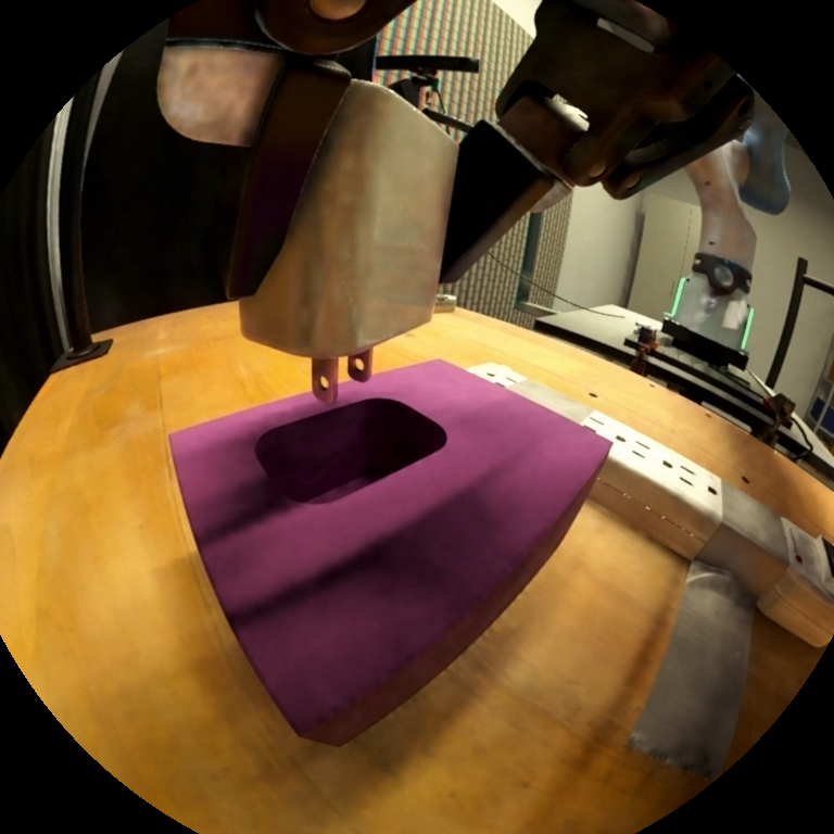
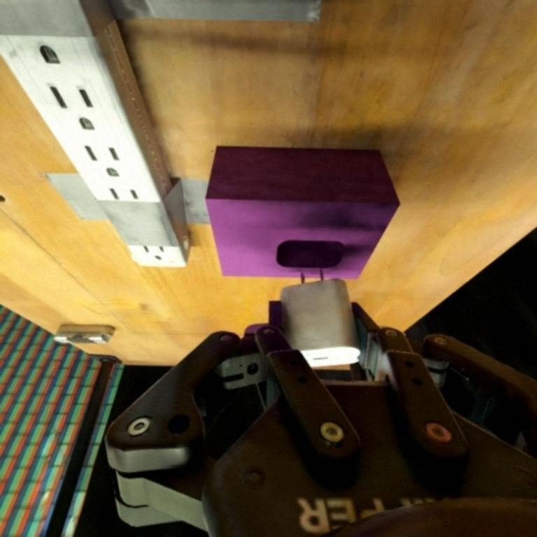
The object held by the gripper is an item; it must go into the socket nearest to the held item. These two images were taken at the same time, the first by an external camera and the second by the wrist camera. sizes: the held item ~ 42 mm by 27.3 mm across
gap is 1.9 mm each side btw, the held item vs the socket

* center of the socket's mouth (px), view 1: (353, 438)
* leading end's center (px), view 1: (342, 389)
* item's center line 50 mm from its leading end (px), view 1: (361, 158)
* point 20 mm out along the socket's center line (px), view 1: (353, 361)
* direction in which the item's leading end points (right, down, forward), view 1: [-0.13, 0.85, 0.52]
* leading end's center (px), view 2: (311, 272)
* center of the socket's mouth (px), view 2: (309, 255)
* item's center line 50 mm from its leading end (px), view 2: (319, 345)
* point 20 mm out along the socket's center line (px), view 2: (312, 279)
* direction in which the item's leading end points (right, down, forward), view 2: [0.02, -0.81, 0.59]
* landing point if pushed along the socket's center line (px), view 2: (310, 257)
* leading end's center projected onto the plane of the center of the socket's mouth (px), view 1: (343, 434)
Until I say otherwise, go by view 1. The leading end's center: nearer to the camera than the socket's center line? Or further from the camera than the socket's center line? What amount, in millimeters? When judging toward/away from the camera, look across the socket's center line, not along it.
further, 2.1 mm
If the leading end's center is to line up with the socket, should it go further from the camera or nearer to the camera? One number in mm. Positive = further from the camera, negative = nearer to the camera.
-2.1
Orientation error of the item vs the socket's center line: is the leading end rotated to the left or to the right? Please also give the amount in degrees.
left, 1°
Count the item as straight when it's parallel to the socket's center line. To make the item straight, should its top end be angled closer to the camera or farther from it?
It should be angled farther from the camera.
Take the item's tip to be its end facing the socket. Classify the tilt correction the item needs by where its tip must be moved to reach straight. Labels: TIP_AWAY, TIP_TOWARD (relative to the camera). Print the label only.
TIP_TOWARD
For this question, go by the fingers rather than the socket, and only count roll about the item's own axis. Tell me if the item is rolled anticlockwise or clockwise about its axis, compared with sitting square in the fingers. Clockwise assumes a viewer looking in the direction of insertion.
anticlockwise
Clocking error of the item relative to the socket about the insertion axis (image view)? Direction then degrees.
CCW 20 deg
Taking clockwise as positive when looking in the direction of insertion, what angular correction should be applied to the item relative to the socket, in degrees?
20°
